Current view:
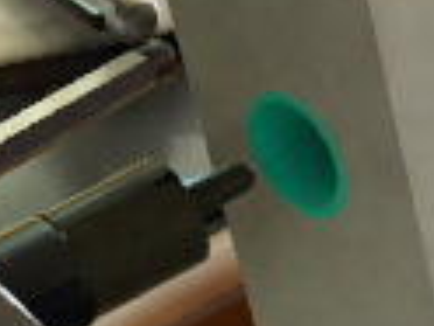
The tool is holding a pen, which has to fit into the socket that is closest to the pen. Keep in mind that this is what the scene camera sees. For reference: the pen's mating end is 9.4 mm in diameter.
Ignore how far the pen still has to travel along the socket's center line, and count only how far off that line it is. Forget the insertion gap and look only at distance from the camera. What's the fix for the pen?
Move it away from the camera.

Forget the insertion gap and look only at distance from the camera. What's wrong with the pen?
Too close to the camera.

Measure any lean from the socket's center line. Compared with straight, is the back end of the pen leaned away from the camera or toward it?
Away from the camera

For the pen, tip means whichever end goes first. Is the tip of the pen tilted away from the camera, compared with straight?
No

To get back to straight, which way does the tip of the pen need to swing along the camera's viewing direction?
Away from the camera

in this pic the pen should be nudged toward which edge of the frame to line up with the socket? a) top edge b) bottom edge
b
